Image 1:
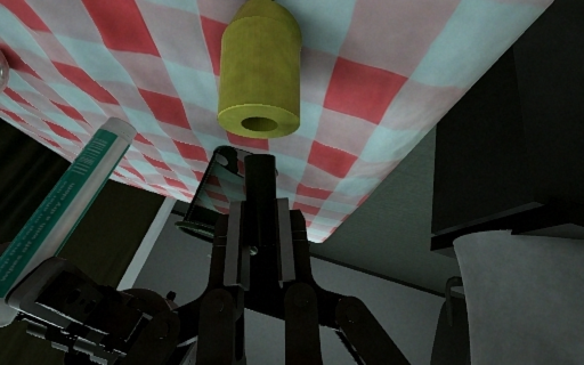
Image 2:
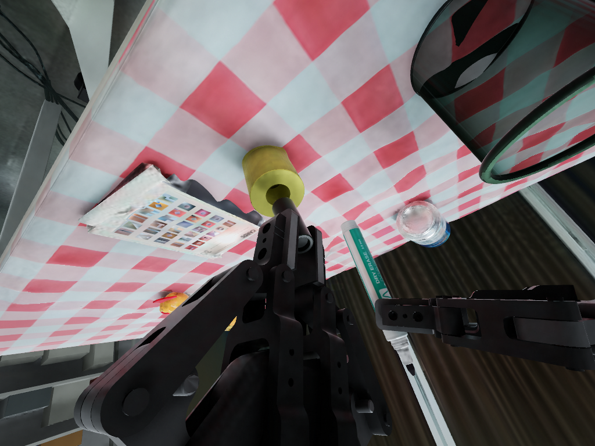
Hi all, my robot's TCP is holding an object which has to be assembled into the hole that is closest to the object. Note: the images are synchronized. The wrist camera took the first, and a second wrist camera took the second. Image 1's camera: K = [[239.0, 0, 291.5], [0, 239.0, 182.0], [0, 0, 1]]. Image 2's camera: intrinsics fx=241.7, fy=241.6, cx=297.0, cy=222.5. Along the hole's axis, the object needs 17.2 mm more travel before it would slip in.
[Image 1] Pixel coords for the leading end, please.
x=259, y=157
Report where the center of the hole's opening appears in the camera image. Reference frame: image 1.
x=259, y=124
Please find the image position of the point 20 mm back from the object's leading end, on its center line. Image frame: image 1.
x=261, y=196
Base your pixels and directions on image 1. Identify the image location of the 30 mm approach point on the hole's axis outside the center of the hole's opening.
x=258, y=181
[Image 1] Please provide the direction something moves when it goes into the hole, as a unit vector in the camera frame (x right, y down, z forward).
[0.00, -0.99, 0.16]
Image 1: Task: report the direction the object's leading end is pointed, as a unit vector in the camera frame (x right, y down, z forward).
[-0.05, -0.99, 0.09]
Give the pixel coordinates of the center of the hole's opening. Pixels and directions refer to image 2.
x=278, y=195
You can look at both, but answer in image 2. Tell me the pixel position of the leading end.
x=283, y=207
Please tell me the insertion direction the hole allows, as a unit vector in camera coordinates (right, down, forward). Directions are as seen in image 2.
[-0.27, -0.61, 0.75]
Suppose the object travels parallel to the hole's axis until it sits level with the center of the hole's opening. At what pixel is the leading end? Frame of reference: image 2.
x=278, y=194
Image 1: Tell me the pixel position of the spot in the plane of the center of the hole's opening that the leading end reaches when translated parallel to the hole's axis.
x=260, y=125
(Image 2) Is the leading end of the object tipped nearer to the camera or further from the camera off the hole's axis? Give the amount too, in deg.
5° further
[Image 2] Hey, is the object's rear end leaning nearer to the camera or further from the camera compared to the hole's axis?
Nearer
